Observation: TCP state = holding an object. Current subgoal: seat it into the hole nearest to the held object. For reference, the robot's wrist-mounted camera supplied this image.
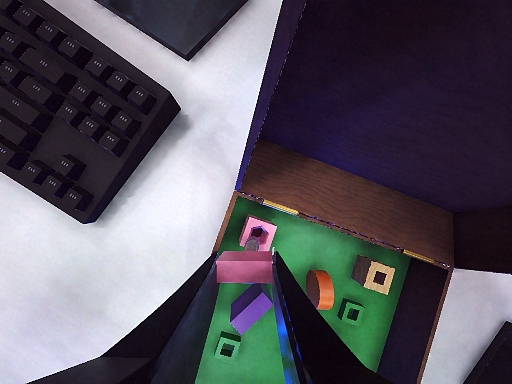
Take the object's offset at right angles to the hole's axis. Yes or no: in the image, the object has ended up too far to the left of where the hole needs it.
Yes
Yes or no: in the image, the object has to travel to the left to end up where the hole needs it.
No
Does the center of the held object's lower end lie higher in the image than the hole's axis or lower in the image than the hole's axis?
Lower
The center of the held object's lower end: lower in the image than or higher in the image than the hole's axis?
Lower
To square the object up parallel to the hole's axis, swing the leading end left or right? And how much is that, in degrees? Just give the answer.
Left, 9°
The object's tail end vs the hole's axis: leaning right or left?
Left
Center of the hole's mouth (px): [258, 235]
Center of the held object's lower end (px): [252, 242]
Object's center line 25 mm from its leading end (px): [250, 251]
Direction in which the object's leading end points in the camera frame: [0.05, 0.03, 1.00]
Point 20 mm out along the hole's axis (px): [261, 241]
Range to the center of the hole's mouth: 16.4 cm
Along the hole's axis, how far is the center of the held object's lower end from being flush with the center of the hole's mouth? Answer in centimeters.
Unclear from nearly end-on: probably 0.00 to 1.60 cm. A look from the side would settle it.
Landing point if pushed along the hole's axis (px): [252, 242]
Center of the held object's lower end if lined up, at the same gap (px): [258, 236]
